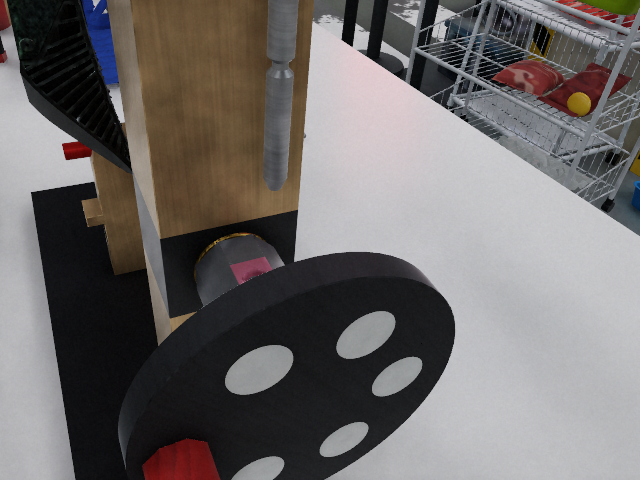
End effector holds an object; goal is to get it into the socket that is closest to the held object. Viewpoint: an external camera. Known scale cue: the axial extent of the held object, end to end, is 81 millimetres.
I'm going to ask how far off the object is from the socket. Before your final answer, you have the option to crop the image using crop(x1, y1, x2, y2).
crop(110, 90, 390, 370)
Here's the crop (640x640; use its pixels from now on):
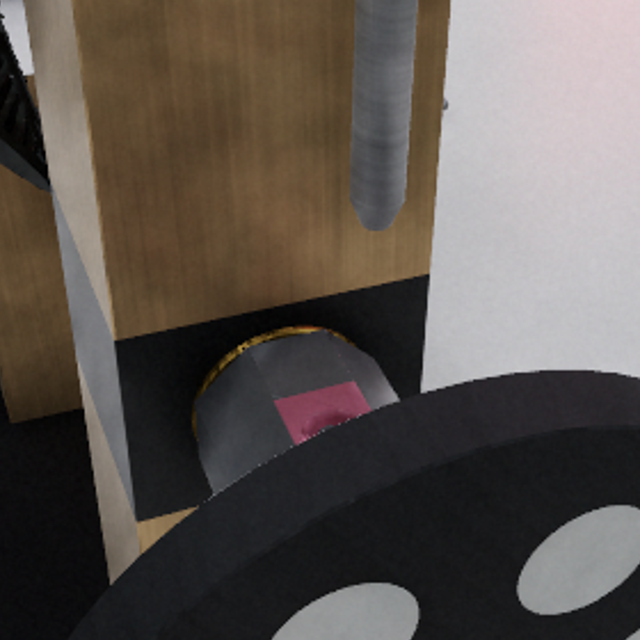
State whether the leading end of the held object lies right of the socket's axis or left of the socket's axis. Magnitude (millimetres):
Right, 4 mm
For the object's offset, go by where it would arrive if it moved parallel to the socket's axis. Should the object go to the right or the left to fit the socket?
It should go to the left.
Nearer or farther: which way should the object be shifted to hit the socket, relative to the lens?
Nearer
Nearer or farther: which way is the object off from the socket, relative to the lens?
Farther
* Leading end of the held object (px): (375, 224)
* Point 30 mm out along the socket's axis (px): (341, 234)
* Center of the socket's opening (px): (336, 431)
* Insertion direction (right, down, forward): [-0.09, 0.77, 0.64]
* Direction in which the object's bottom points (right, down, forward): [-0.09, 0.76, 0.64]
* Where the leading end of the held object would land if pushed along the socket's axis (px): (367, 428)
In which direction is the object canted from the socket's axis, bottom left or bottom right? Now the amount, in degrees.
0 degrees
